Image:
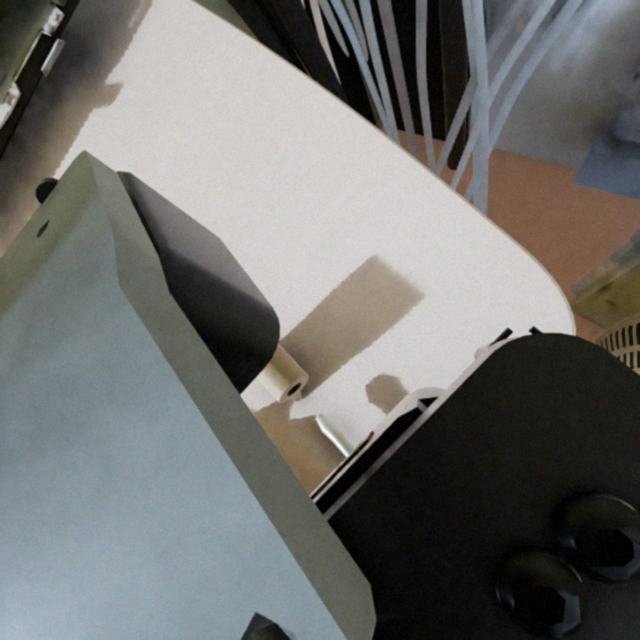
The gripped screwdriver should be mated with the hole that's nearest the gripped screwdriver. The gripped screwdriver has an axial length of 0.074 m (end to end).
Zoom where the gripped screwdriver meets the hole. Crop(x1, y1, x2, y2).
crop(240, 340, 360, 460)
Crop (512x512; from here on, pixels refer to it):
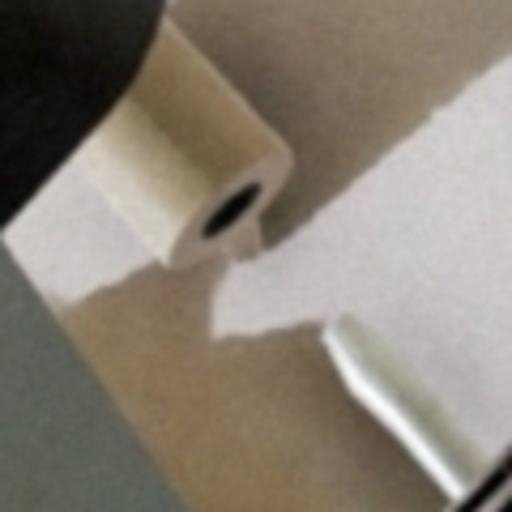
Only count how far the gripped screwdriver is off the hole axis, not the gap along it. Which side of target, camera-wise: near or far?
Far.
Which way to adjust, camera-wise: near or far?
Near.
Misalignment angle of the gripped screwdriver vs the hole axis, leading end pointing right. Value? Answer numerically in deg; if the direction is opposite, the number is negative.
0.6
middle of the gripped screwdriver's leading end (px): x=335, y=324
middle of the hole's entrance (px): x=231, y=210
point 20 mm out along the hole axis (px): x=394, y=390
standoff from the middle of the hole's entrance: 11.6 mm
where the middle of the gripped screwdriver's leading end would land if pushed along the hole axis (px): x=247, y=227
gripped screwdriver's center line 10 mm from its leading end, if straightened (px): x=416, y=414
